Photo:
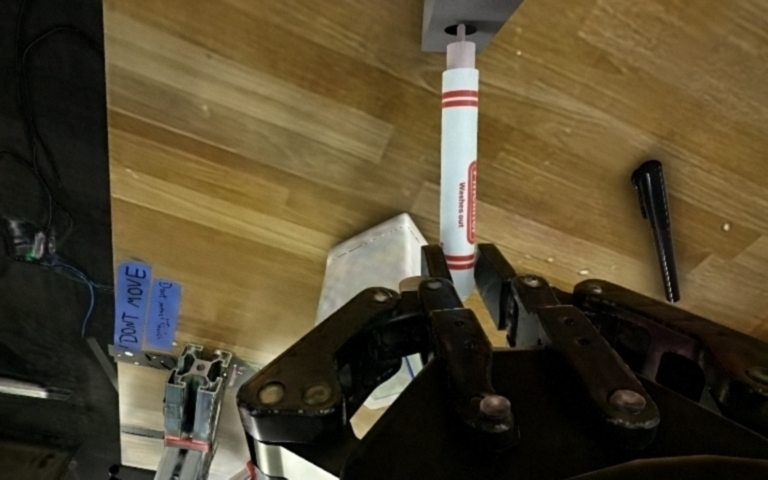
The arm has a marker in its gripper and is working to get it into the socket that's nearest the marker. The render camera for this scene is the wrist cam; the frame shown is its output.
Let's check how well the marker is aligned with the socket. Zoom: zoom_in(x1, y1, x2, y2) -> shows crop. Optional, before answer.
zoom_in(370, 0, 530, 160)
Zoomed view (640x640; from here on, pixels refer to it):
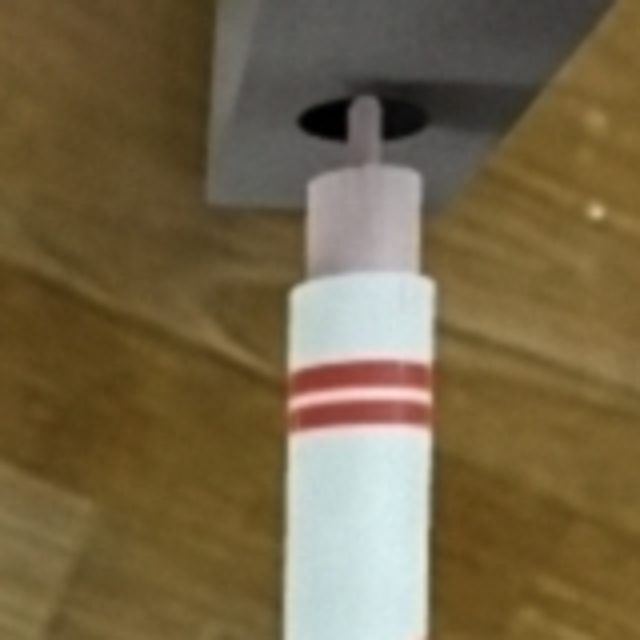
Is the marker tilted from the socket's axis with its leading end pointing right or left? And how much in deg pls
left, 4 deg
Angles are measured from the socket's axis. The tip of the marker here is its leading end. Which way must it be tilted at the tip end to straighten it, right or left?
right
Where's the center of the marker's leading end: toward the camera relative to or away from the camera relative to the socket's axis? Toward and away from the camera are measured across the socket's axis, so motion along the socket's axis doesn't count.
toward
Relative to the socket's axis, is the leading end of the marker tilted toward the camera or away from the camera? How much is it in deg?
toward, 1 deg
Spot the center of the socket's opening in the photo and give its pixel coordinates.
[363, 121]
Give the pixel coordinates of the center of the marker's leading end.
[365, 95]
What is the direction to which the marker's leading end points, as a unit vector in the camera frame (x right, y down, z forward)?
[-0.02, -0.98, -0.20]
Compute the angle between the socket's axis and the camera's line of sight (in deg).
73 deg
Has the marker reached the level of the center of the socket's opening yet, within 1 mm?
yes
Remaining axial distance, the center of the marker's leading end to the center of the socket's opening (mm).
0.0 mm
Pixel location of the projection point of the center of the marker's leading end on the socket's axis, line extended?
[363, 121]
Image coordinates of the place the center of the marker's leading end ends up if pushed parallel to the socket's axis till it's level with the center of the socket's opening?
[365, 95]
